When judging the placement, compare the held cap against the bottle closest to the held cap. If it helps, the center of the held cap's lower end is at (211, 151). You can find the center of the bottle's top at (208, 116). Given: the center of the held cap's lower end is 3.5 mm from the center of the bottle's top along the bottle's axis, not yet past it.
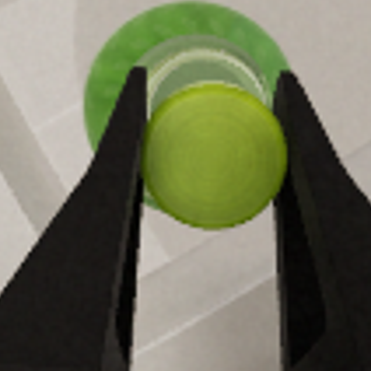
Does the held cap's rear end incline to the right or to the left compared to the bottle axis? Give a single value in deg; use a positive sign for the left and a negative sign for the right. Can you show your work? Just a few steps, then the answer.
Leading end at (211, 151)
10 mm back along its center line: (213, 158)
If it were straight, that would be at (216, 157)
The difference has a component of 3.0 px to the left
At about 4.99 px/mm, that's 3.0 / 4.99 = 0.6 mm
Its rear end leans asin(0.6 / 10) = 3° that way, so its leading end points to the right
Final answer: 3
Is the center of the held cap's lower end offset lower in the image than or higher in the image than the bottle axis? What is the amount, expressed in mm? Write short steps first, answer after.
Leading end at (211, 151), bottle at (208, 116)
Gap along the axis ≈ 3.5 mm
Pushed straight on, it lands at (209, 150)
Its miss has a component of 33.4 px toward the bottom of the picture
Scale that way ≈ 4.56 px/mm
Offset = 33.4 / 4.56 = 7.3 mm
Final answer: lower, 7.3 mm
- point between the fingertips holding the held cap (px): (211, 83)
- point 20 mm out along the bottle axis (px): (218, 122)
